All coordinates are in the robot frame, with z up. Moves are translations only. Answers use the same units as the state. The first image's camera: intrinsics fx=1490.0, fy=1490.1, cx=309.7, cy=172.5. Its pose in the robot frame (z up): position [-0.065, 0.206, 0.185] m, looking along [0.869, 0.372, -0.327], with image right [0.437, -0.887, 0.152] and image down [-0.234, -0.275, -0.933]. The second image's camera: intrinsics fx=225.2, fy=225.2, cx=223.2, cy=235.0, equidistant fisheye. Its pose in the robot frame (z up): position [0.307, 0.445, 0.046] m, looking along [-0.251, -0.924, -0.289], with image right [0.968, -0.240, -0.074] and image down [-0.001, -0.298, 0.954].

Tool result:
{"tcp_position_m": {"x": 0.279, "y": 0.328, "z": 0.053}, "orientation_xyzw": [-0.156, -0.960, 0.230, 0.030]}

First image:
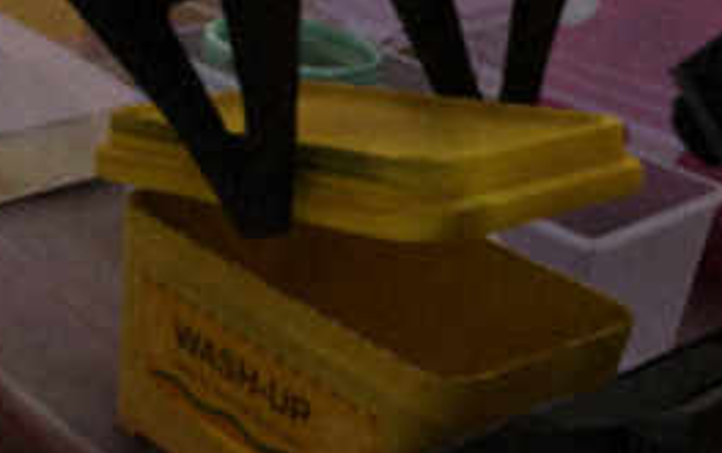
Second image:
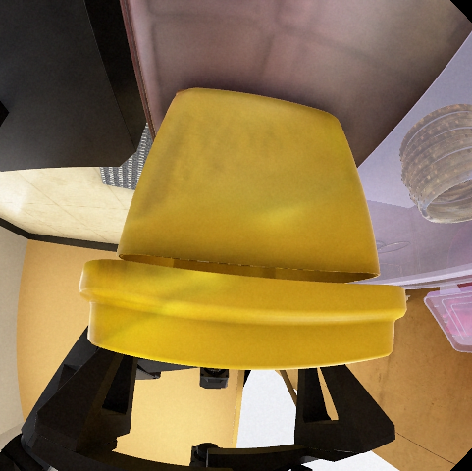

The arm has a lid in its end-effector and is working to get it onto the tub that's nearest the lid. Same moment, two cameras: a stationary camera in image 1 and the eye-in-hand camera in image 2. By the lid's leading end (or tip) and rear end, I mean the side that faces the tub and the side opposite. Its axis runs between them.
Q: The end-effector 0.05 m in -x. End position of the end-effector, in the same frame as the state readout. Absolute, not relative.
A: {"x": 0.229, "y": 0.328, "z": 0.053}
